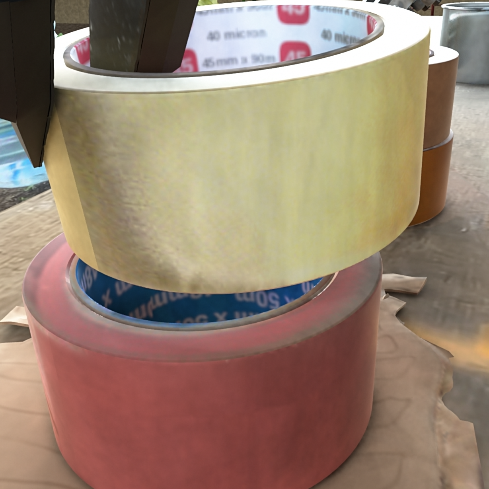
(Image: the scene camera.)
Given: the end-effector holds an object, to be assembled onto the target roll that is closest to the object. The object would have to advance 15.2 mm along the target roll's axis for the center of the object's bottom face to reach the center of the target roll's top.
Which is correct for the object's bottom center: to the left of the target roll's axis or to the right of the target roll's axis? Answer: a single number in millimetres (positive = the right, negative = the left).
11.3
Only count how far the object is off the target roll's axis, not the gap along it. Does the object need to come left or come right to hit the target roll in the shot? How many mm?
Left, 11.3 mm
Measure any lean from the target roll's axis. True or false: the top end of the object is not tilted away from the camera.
True
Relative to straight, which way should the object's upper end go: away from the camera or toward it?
Its upper end should go away from the camera.
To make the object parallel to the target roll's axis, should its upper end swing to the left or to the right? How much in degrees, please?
3 degrees right
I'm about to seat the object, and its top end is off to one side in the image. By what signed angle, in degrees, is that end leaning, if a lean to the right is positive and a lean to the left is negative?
-3°
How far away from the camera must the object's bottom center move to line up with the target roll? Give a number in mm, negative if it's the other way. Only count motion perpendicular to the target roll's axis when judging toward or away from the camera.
-6.5
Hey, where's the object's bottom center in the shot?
[240, 194]
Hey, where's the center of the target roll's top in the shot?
[205, 252]
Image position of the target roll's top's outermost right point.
[377, 242]
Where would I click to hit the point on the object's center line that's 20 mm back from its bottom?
[233, 128]
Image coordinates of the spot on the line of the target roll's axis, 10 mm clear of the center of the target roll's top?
[202, 221]
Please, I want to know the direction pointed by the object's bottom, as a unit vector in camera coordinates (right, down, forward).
[0.08, 0.86, 0.50]
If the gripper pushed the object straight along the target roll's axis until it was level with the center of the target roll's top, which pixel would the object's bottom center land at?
[242, 240]
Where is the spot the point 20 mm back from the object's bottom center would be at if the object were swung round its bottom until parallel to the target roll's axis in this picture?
[237, 126]
